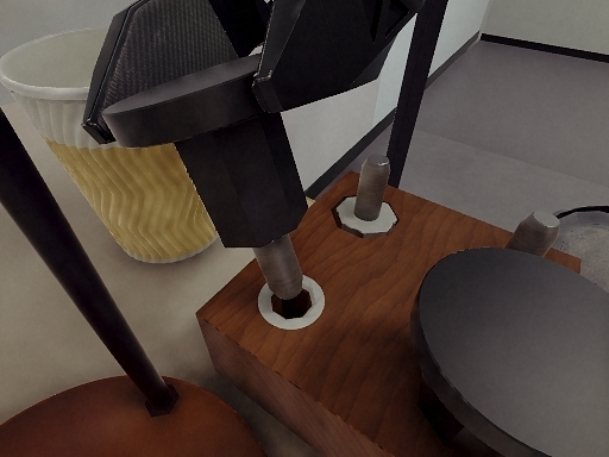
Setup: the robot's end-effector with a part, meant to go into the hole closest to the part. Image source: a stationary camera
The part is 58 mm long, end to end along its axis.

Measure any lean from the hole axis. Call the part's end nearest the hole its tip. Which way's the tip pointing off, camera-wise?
Toward the camera.
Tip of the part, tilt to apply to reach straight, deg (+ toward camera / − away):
-11.1°
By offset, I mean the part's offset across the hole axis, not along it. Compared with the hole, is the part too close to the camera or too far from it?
Too close
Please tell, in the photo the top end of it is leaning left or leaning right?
left
